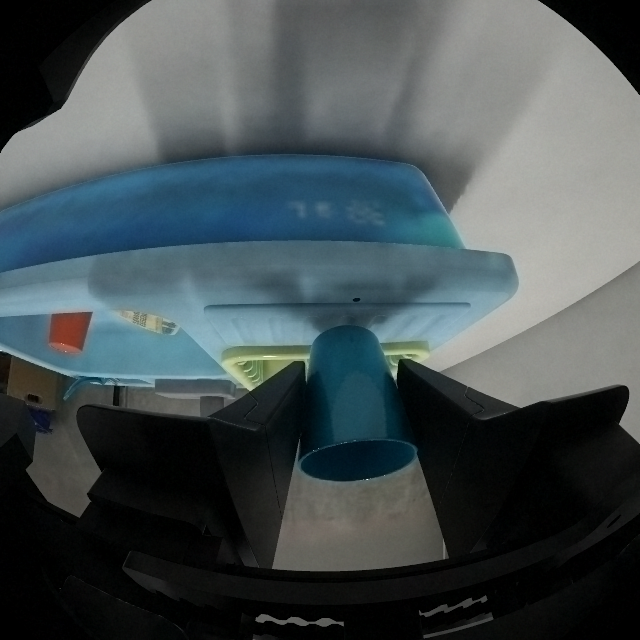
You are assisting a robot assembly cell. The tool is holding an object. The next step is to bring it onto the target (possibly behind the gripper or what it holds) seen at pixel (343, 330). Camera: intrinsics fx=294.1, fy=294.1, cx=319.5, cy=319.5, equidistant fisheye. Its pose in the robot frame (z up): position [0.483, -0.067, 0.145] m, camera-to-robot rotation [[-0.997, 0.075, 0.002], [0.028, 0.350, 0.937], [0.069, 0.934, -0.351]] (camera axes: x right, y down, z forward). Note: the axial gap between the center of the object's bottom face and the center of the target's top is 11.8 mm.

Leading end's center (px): [345, 349]
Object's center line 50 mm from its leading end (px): [357, 456]
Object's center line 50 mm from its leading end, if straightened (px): [355, 463]
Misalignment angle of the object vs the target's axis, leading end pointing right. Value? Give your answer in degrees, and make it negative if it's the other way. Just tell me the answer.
-1
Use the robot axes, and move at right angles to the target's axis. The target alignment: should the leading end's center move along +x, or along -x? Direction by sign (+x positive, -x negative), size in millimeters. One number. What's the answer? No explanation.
-1
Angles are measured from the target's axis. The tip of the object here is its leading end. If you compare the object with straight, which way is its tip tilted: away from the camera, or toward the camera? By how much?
Away from the camera, 28 degrees
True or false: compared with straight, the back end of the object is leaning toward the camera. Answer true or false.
true
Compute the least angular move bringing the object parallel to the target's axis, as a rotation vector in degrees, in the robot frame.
[-28, -1, 0]
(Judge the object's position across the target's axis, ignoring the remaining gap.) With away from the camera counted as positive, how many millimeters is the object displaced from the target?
-9 mm
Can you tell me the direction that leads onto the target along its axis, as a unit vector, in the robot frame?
[0.00, 0.00, -1.00]
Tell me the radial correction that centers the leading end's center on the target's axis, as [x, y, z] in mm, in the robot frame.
[-0.7, 8.9, 0.0]
